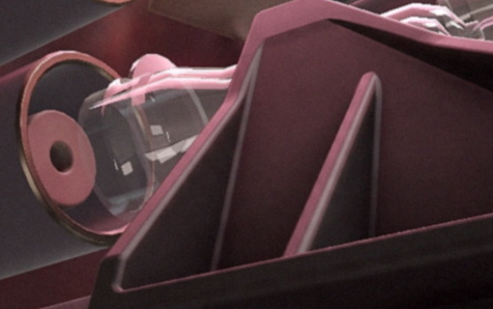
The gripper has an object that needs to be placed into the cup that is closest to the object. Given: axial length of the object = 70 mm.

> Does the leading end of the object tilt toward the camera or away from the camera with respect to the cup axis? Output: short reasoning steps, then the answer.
If it were straight, the object would be seen about 51° from end-on
It's seen about 61° from end-on
Its back end leans 61 - 51 = 10° away from the camera, so its leading end points toward the camera
Answer: toward
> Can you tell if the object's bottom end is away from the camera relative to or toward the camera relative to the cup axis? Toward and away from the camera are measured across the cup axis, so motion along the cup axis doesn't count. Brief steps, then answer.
Leading end at (116, 156), cup at (94, 144)
Gap along the axis ≈ 5.5 mm
Pushed straight in, it lands at (95, 164)
Its miss has a component of 6.4 px toward the camera
Scale that way ≈ 3.39 px/mm
Offset = 6.4 / 3.39 = 1.9 mm
Answer: toward
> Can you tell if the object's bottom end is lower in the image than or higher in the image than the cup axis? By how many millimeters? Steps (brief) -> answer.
Leading end at (116, 156), cup at (94, 144)
Gap along the axis ≈ 5.5 mm
Pushed straight in, it lands at (95, 164)
Its miss has a component of 18.3 px down in the image
Scale that way ≈ 5.22 px/mm
Offset = 18.3 / 5.22 = 3.5 mm
Answer: 3.5 mm lower
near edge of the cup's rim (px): (36, 165)
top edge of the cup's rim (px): (64, 62)
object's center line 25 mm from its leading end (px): (233, 115)
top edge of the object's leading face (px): (94, 93)
